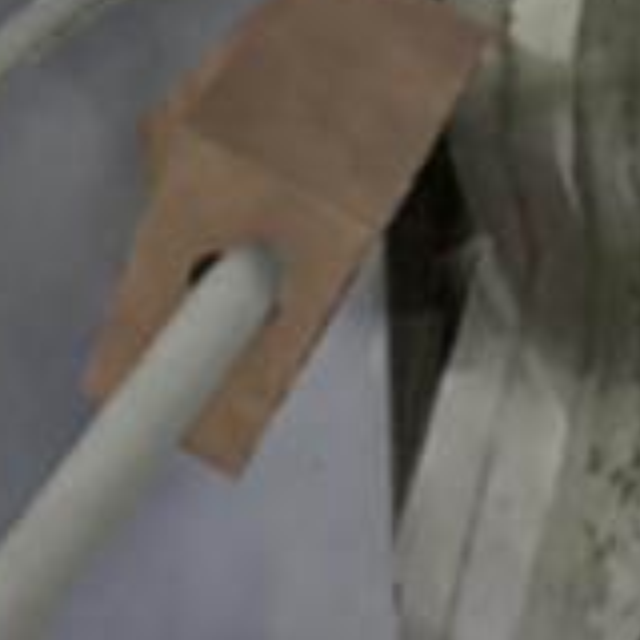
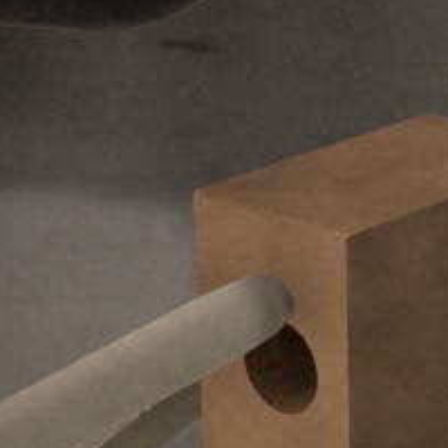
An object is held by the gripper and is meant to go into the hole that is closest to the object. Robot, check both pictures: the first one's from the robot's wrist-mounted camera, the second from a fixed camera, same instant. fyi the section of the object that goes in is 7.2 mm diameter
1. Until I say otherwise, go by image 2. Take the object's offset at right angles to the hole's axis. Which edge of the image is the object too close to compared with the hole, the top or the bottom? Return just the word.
top
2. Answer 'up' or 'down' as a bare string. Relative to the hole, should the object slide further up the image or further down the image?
down
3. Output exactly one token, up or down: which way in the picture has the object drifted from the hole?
up
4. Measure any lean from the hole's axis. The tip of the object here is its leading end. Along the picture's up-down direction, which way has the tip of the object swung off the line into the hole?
Upward
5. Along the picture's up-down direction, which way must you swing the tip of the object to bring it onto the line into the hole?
Downward
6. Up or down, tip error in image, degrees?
Up 6°
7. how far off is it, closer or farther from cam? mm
closer, 5.5 mm
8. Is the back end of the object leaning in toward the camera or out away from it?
away
